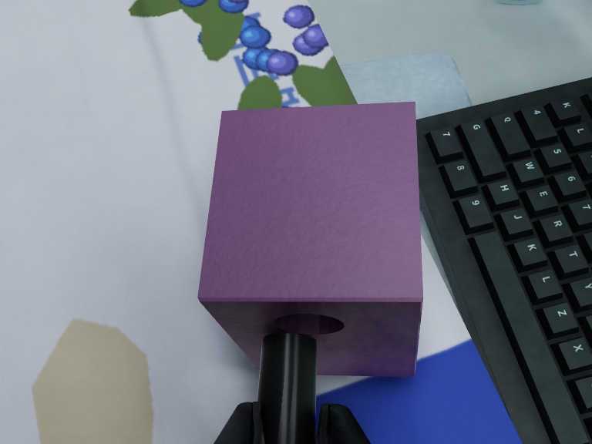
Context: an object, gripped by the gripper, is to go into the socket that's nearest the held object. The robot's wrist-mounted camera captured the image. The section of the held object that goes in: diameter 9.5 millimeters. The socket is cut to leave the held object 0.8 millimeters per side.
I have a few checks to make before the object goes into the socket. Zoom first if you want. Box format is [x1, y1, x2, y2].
[170, 214, 400, 444]
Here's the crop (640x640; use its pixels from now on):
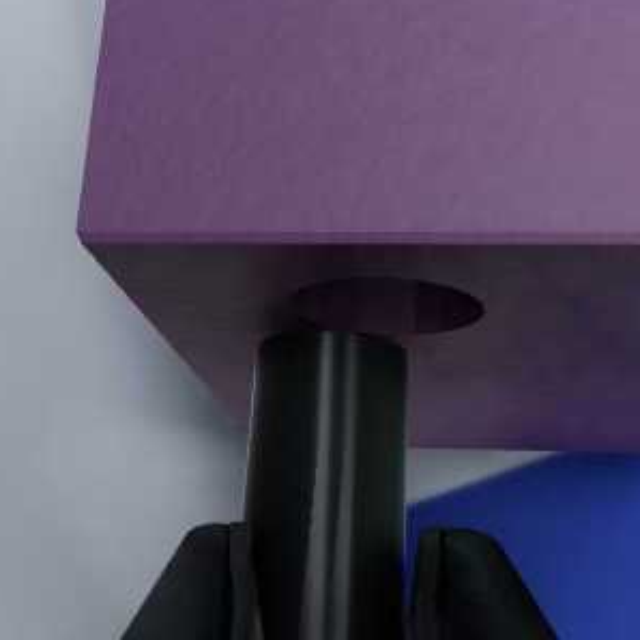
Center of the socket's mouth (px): [386, 307]
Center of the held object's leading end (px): [332, 350]
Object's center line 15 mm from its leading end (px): [318, 617]
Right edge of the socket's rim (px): [485, 312]
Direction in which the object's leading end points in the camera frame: [0.05, -0.91, 0.41]
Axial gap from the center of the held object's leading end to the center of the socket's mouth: 1.1 mm
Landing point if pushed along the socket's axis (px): [333, 332]
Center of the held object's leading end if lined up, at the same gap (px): [385, 326]
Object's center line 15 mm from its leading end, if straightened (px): [317, 616]
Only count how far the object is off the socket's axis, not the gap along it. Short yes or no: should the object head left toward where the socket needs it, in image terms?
No
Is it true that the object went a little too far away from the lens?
Yes
